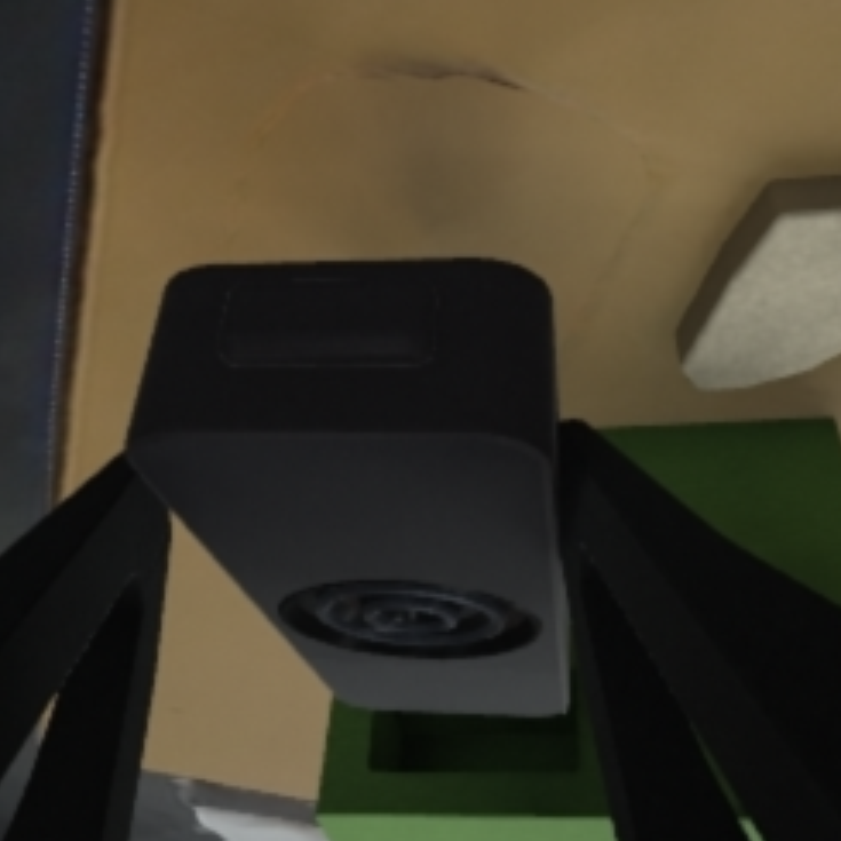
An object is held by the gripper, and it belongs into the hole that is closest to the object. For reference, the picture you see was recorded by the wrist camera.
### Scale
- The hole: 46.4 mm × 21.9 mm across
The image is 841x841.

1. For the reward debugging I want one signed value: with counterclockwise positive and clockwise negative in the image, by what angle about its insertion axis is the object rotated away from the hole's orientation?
-2°
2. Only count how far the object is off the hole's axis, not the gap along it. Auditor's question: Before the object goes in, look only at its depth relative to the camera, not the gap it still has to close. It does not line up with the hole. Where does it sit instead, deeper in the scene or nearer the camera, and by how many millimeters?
Nearer the camera, 1.7 mm
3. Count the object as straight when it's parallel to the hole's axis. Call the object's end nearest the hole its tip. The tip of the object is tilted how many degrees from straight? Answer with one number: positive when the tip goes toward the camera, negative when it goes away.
-14°
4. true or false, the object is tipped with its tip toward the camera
false
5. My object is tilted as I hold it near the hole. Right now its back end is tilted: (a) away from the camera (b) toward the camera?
b
